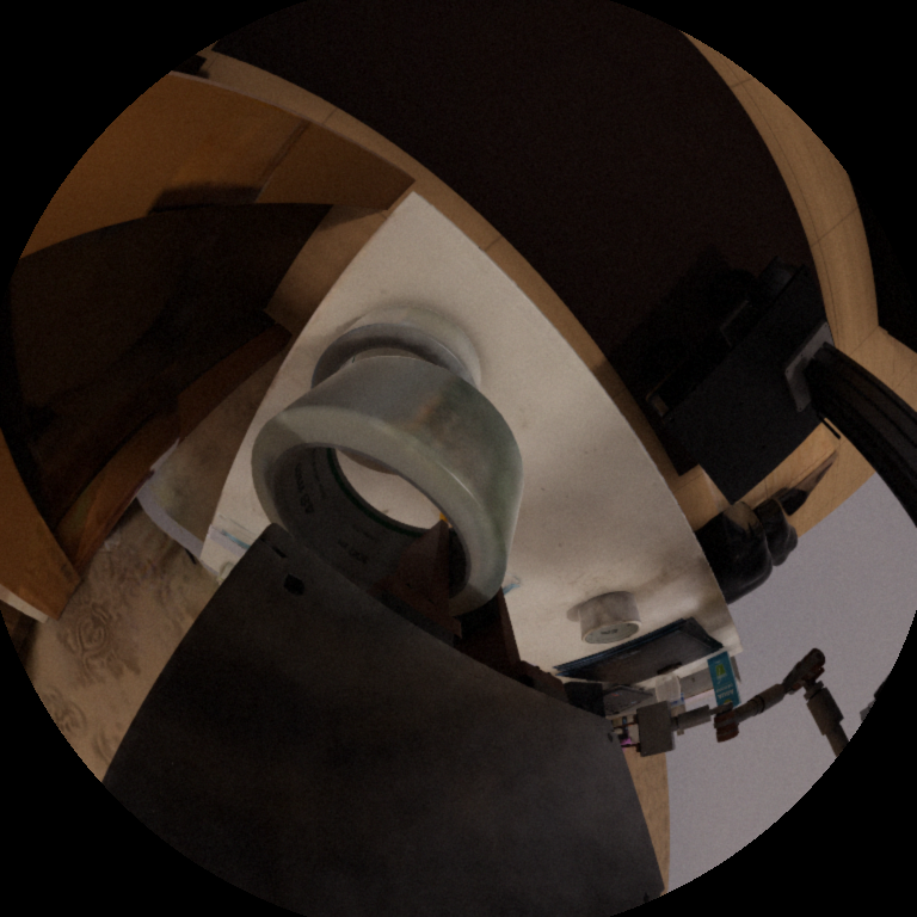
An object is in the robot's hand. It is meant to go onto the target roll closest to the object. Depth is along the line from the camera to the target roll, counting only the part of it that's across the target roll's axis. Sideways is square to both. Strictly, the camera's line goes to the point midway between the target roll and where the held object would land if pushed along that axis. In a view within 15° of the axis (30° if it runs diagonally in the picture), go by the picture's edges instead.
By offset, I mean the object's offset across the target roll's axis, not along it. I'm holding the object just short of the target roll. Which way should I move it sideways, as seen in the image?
Left.
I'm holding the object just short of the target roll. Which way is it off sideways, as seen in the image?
Right.
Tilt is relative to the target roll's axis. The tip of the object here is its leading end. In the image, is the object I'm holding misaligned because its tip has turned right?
Yes
